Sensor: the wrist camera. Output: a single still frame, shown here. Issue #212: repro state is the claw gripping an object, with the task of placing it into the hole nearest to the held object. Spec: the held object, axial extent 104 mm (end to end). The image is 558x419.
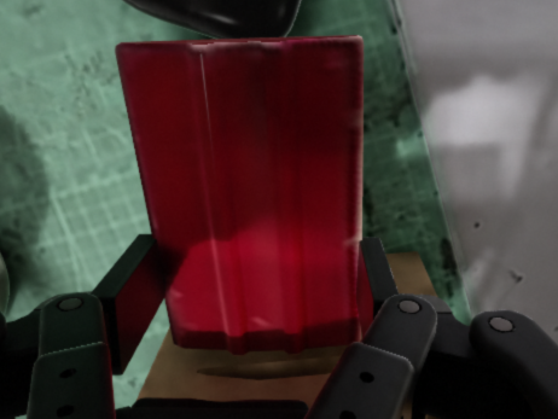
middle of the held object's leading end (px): [266, 349]
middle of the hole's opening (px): [293, 368]
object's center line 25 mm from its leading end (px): [261, 290]
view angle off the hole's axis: 52°
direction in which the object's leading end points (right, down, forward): [0.03, 0.91, 0.41]
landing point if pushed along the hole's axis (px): [268, 359]

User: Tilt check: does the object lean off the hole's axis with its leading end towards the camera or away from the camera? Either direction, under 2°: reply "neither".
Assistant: away

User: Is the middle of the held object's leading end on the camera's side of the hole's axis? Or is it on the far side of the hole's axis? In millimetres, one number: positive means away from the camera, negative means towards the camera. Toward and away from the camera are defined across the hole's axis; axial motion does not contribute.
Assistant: 6.4
